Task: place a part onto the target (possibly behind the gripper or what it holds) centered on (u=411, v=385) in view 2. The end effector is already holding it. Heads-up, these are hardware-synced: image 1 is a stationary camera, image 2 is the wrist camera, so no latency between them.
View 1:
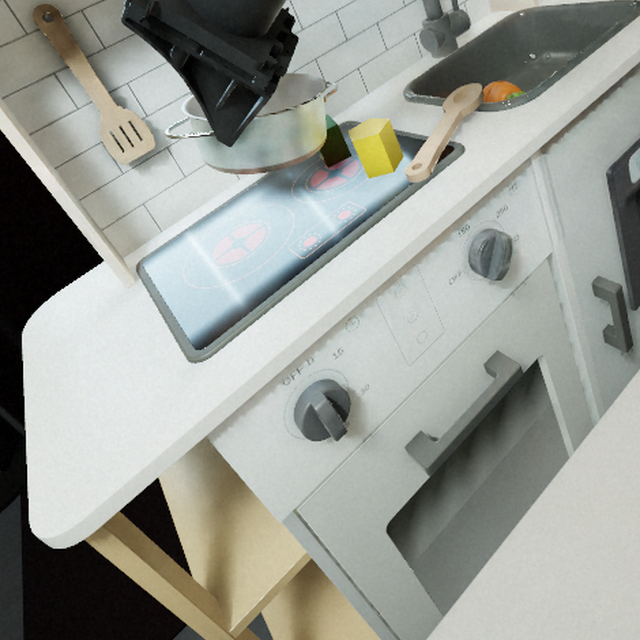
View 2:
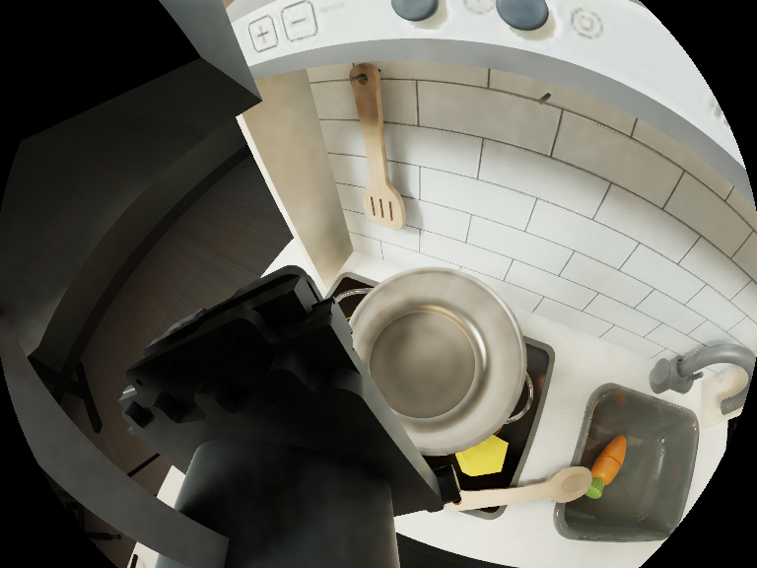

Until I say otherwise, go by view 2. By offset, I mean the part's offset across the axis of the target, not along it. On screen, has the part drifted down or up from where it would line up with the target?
Up
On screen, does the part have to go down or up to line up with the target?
Down
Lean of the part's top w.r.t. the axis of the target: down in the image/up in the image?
down
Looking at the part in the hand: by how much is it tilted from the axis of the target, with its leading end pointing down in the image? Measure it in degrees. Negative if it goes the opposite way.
-12.6
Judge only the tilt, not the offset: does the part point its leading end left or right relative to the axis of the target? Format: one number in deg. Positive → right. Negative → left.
-9.2
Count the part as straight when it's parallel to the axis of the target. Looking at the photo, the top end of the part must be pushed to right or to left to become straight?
left
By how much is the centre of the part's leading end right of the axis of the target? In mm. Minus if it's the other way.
11.4
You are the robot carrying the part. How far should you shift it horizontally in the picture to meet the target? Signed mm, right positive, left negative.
-11.4 mm
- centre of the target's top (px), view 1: x=290, y=208
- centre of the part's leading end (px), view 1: x=266, y=150
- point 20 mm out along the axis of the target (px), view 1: x=281, y=190
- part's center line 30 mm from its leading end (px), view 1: x=259, y=118
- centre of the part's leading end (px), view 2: x=424, y=364
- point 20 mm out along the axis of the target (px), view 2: x=410, y=381
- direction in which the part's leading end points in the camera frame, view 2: [-0.04, 0.37, 0.93]
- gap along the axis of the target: 57.1 mm
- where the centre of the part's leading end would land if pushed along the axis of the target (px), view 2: x=422, y=380
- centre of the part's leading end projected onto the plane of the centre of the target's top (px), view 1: x=293, y=200
